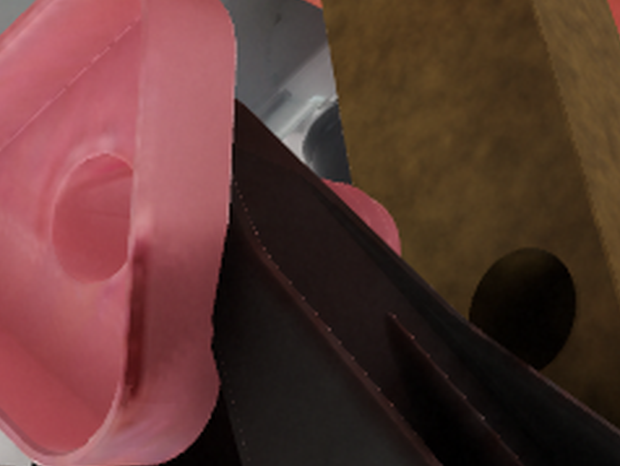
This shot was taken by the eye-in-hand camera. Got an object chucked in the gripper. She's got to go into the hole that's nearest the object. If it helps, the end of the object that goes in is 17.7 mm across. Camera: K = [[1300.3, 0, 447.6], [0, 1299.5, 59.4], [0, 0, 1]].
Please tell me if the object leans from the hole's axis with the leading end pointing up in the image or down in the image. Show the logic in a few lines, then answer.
Leading end at (358, 255)
50 mm back along its center line: (57, 212)
If it were straight, that would be at (40, 128)
The difference has a component of 70.5 px down in the image
At about 9.9 px/mm, that's 70.5 / 9.9 = 7.1 mm
Its tail end leans asin(7.1 / 50) = 8° that way, so its leading end points up in the image
Final answer: Up
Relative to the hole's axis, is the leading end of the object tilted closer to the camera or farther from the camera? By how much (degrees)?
Farther, 9 degrees
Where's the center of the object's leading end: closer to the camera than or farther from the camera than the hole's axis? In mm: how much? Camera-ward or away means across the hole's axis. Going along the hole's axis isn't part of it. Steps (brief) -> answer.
Leading end at (358, 255), hole at (520, 311)
Gap along the axis ≈ 24.7 mm
Pushed straight in, it lands at (471, 301)
Its miss has a component of 49.3 px farther from the camera
Scale that way ≈ 5.44 px/mm
Offset = 49.3 / 5.44 = 9.1 mm
Final answer: Farther, 9.1 mm
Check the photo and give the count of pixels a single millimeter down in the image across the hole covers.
7.2
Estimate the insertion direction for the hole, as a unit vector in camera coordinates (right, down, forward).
[0.62, 0.37, 0.69]
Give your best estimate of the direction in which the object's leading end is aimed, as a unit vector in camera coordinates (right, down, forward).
[0.55, 0.21, 0.81]
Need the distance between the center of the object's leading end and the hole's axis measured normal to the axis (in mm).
9.2 mm
